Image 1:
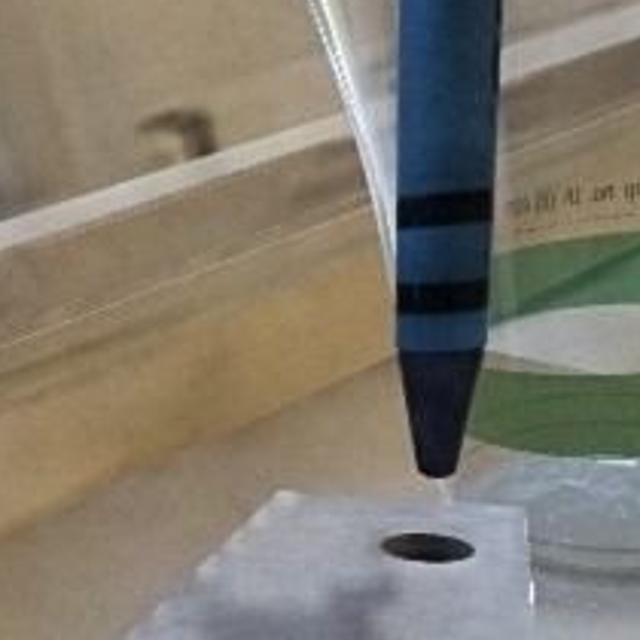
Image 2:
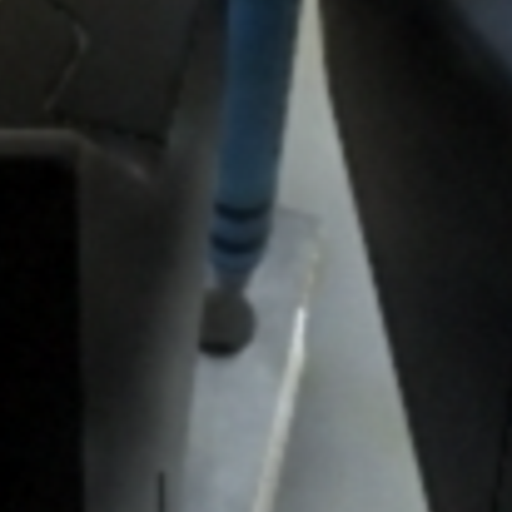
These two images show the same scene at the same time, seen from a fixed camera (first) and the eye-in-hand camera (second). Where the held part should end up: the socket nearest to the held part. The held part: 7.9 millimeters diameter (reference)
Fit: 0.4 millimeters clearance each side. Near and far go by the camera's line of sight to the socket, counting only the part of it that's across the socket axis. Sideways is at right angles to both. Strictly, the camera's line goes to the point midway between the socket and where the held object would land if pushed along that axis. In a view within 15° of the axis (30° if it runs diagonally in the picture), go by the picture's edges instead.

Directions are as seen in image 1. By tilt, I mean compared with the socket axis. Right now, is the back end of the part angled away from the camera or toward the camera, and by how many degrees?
Toward the camera, 5 degrees
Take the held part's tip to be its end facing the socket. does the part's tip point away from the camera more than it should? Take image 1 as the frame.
yes
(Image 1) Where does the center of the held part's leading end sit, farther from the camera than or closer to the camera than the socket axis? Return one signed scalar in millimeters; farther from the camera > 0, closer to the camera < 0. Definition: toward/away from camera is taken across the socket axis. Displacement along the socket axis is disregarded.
1
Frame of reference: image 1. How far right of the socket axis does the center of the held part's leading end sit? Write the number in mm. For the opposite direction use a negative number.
1
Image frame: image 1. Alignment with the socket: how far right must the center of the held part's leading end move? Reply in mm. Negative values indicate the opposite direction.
-1
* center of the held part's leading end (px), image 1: (436, 474)
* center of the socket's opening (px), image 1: (426, 547)
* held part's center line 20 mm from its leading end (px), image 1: (442, 259)
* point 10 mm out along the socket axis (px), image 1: (430, 447)
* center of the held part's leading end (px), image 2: (230, 285)
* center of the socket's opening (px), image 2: (219, 321)
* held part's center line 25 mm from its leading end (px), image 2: (241, 176)
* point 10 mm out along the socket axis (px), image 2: (225, 277)
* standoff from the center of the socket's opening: 7 mm
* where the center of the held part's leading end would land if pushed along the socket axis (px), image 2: (226, 316)
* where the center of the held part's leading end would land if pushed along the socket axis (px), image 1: (433, 545)
